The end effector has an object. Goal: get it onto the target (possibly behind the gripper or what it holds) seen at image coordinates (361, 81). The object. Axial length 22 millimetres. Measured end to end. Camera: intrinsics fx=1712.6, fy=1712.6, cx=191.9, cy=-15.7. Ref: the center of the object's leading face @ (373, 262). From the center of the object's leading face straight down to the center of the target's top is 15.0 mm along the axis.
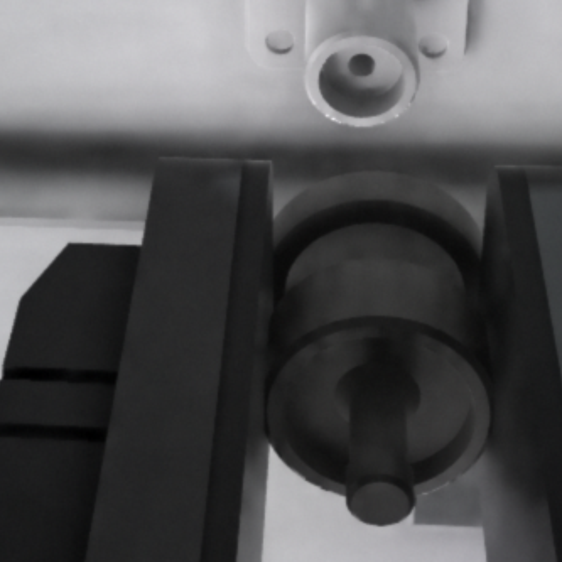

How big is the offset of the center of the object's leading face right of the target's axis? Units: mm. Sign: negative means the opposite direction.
0.5
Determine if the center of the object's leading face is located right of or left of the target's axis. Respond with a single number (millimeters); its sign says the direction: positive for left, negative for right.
-0.5
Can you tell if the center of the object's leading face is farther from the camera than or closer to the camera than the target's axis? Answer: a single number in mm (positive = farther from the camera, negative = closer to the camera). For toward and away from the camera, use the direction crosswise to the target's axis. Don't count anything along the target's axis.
4.3
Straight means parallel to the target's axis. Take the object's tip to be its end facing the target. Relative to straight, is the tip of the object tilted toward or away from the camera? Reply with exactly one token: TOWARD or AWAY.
AWAY
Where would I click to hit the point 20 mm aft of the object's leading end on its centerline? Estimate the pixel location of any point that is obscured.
(379, 476)
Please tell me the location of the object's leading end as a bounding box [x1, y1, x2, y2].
[261, 166, 488, 353]
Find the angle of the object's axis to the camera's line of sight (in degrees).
35°
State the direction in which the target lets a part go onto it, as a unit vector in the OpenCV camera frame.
[0.07, -0.50, 0.86]
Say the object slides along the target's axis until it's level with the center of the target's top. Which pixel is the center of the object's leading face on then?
(369, 130)
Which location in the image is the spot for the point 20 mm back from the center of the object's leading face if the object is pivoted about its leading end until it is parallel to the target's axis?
(380, 494)
